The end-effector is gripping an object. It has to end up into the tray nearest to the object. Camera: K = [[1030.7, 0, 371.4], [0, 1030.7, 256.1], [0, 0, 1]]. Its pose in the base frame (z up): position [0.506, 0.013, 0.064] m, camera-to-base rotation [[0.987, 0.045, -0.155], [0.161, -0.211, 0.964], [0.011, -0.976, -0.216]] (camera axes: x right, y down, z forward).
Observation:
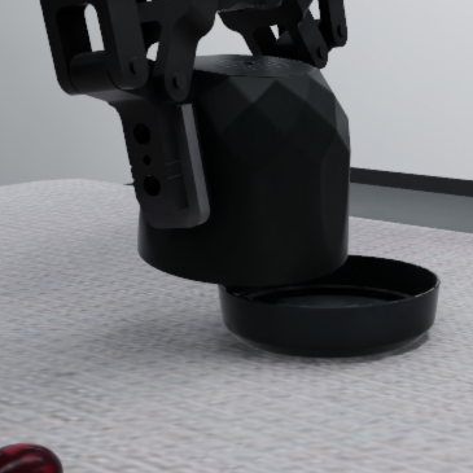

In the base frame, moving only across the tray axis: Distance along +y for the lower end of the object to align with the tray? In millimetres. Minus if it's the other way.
11
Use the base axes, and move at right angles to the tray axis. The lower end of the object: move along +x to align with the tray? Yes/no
yes
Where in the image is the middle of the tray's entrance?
(329, 278)
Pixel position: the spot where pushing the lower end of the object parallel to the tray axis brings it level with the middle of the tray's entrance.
(244, 281)
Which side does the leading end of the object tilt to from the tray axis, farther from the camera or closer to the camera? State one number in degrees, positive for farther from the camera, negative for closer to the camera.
7
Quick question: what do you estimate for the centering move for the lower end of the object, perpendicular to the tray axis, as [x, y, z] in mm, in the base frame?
[28.7, 11.3, 0.0]
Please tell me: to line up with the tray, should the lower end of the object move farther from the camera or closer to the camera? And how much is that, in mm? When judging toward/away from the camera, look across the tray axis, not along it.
farther, 4 mm
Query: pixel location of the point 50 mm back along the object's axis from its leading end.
(248, 109)
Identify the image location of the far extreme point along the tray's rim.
(325, 255)
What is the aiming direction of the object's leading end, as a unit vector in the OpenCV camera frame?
[-0.07, 0.94, 0.33]
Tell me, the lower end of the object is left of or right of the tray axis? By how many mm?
left, 31 mm
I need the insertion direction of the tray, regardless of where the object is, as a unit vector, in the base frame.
[0.00, 0.00, -1.00]
